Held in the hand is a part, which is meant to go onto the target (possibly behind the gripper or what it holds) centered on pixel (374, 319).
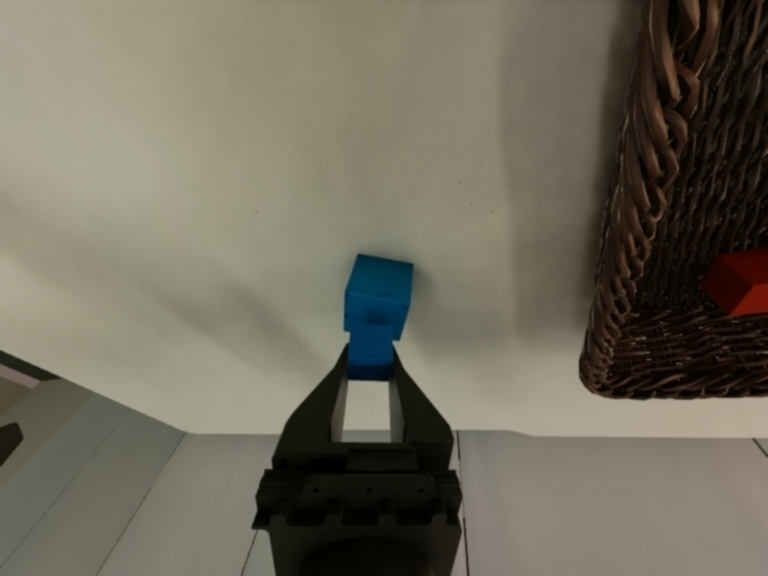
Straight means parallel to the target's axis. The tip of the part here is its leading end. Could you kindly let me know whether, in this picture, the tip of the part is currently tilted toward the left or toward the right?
The tip is tilted toward the left.
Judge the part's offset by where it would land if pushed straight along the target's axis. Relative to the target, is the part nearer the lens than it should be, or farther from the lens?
Nearer
